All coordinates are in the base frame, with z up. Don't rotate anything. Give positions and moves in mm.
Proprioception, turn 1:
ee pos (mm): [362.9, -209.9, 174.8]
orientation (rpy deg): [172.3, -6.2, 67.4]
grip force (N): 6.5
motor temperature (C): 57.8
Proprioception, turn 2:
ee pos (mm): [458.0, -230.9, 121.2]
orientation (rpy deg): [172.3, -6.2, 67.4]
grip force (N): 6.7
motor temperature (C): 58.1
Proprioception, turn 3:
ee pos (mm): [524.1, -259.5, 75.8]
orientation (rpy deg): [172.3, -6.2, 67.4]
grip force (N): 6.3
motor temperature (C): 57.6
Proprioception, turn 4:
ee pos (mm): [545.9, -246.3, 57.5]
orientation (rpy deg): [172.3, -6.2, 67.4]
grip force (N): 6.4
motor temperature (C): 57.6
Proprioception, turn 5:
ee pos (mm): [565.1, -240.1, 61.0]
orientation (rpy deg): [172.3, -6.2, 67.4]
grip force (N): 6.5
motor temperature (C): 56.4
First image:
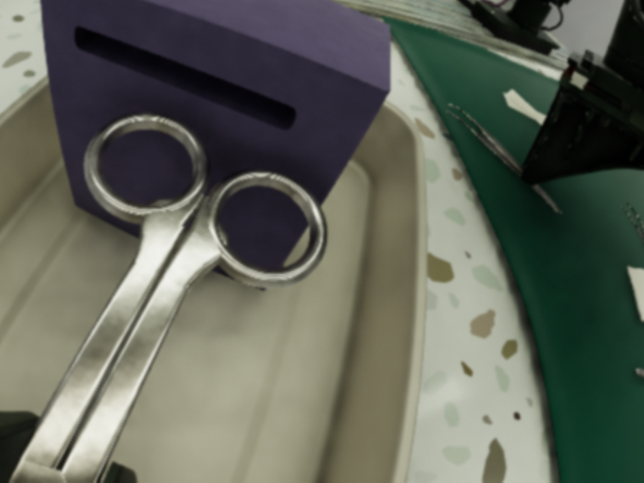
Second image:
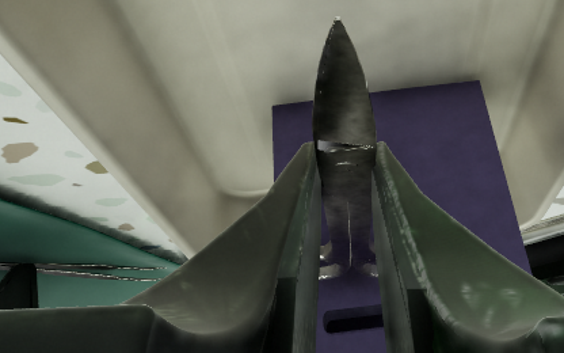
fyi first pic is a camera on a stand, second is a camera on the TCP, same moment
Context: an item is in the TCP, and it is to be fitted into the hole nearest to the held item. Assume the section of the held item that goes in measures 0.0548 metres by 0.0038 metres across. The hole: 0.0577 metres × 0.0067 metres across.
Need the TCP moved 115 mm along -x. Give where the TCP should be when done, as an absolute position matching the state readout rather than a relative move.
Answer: [450.1, -240.1, 61.0]
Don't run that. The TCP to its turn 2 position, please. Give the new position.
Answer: [458.0, -230.9, 121.2]
